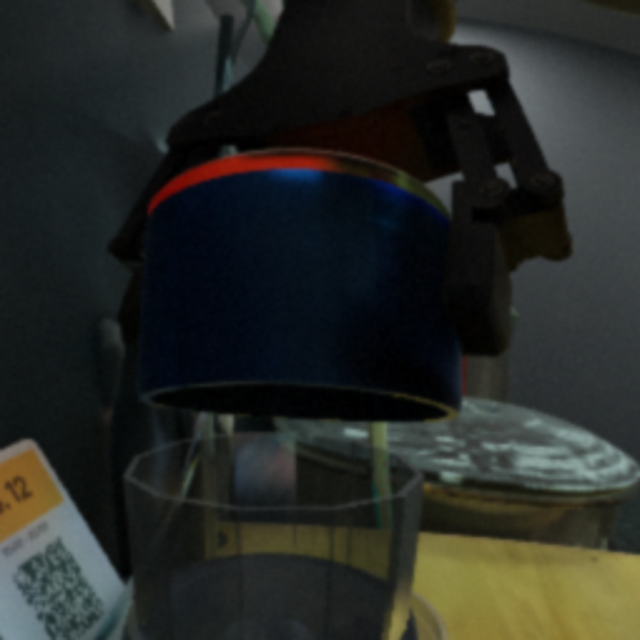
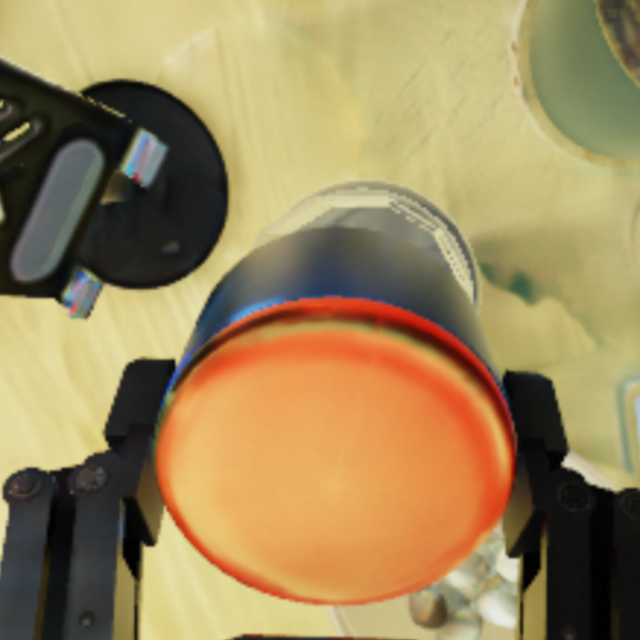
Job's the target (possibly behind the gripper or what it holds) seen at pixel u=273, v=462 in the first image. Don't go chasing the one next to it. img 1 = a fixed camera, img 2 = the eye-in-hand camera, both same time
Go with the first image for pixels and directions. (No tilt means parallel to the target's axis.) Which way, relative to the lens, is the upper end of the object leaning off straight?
Away from the lens

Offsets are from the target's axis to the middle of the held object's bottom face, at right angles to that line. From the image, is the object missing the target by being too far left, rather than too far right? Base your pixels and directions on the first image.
No

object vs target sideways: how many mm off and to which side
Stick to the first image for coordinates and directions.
5 mm, right

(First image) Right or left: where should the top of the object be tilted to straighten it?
left

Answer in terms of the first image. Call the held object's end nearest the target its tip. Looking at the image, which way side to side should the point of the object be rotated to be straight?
Right

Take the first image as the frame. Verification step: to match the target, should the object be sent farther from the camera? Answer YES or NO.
NO

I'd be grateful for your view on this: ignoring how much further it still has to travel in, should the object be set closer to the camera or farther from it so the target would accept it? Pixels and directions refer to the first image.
closer
